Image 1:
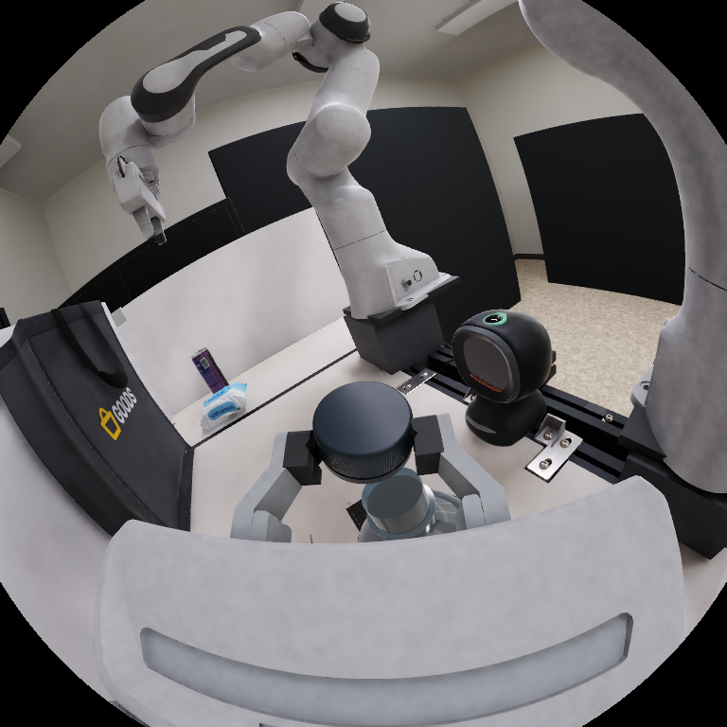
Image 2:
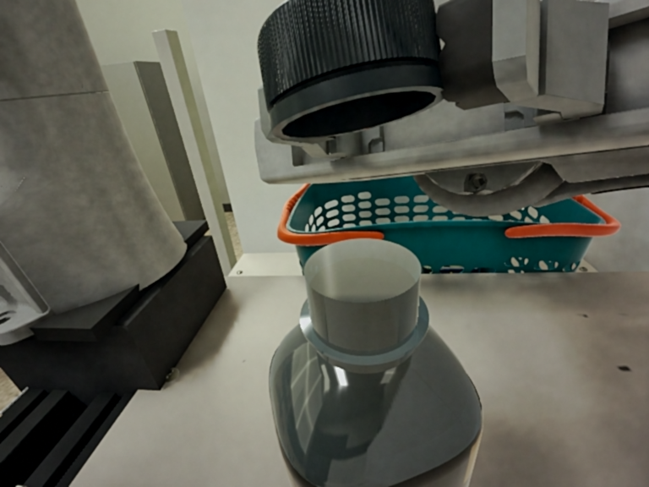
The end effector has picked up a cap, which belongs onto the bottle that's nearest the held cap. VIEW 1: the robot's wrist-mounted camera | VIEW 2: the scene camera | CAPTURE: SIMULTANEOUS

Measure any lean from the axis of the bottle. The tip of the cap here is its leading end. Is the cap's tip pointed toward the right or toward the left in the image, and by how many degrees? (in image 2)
Toward the right, 7°

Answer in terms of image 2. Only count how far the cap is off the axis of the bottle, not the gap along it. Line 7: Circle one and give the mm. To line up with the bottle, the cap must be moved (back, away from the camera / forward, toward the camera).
Forward, toward the camera, 2 mm

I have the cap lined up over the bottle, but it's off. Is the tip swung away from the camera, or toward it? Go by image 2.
Toward the camera.

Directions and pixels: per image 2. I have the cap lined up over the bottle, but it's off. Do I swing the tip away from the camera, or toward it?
Away from the camera.
